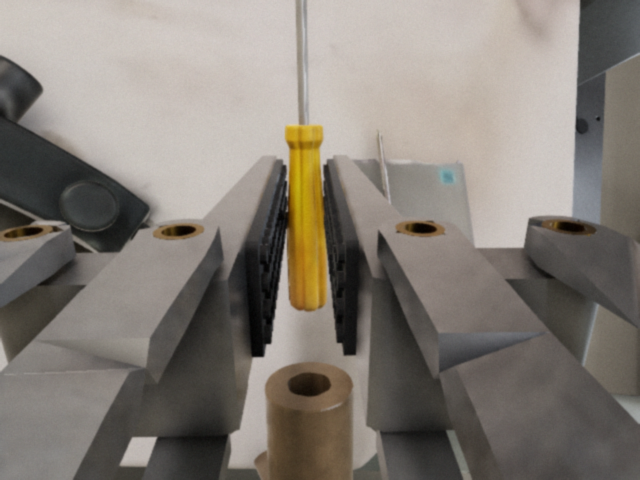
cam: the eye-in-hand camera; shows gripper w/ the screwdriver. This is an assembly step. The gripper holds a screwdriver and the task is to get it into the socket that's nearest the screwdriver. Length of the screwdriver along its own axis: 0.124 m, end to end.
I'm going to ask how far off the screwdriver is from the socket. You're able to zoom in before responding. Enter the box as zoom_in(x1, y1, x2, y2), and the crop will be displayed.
zoom_in(190, 120, 480, 410)
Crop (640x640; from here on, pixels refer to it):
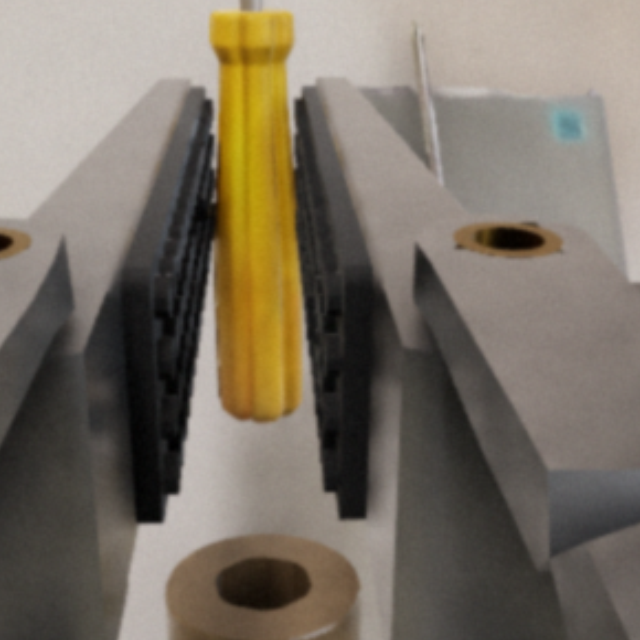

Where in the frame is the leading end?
(260, 409)

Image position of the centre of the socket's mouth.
(263, 582)

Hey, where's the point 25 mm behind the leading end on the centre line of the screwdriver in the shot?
(256, 251)

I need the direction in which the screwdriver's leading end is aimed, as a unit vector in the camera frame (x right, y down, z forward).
[0.01, 0.95, 0.32]

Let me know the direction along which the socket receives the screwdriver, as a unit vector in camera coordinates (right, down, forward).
[0.01, 0.97, 0.24]

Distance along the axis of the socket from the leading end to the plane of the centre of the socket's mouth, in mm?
28.8 mm

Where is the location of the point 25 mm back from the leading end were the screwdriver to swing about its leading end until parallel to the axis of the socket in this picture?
(257, 246)

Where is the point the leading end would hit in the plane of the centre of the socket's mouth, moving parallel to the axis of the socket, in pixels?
(263, 581)

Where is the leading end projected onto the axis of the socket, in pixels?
(260, 410)

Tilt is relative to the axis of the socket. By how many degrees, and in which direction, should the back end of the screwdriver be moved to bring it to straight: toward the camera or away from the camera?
5°, away from the camera

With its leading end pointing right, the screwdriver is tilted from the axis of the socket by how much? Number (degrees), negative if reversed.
0

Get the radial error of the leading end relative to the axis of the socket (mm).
0.2
